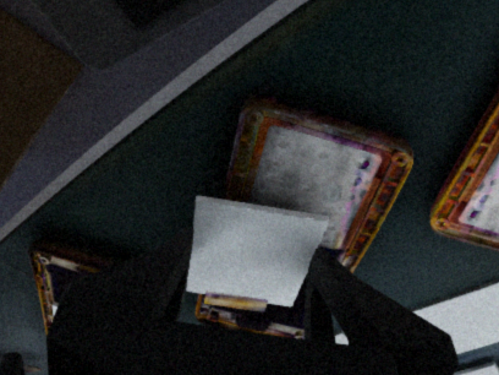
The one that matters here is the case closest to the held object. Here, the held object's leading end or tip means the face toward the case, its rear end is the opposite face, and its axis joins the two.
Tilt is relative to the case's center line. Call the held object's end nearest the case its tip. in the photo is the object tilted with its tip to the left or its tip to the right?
left
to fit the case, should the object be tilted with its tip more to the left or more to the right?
right
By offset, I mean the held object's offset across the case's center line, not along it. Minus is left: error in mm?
-11.5 mm
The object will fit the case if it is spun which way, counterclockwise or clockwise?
clockwise
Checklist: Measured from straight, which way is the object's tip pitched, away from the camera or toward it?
The tip is pitched 6.7° toward the camera.
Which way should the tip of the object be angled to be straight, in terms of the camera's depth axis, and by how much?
Away from the camera, 6.7°
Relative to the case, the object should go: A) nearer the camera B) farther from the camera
B
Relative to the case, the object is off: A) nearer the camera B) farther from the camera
A
